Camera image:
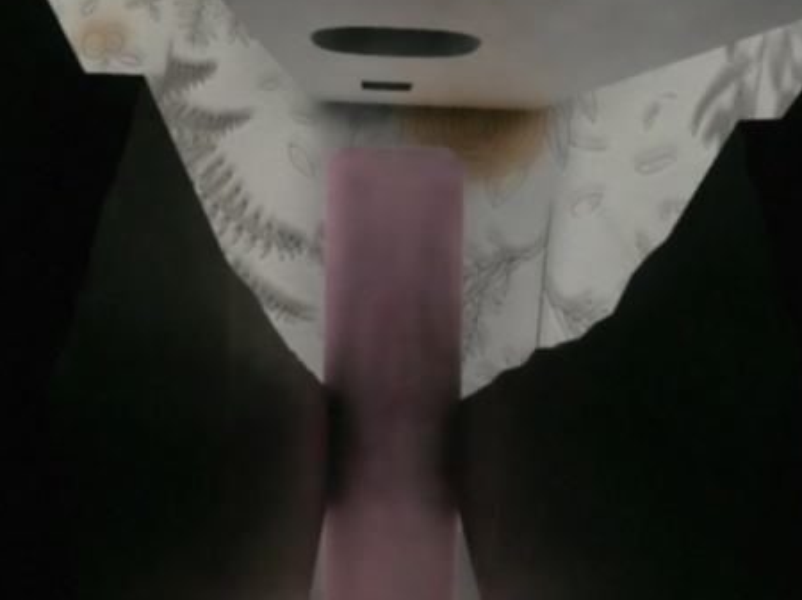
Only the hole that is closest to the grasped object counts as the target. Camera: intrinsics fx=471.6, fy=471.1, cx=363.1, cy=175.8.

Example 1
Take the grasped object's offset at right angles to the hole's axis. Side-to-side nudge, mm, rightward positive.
-0.8 mm

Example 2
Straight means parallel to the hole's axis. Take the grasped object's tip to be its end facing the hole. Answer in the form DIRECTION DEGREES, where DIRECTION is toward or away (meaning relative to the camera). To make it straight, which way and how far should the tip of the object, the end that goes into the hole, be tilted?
away 3.7

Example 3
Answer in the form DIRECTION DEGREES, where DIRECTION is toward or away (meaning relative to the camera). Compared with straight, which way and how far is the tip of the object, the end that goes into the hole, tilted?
toward 3.7

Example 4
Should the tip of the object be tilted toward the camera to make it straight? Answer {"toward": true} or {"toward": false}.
{"toward": false}

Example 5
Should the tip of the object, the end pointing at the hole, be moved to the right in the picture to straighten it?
Yes

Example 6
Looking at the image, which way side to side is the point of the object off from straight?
Left
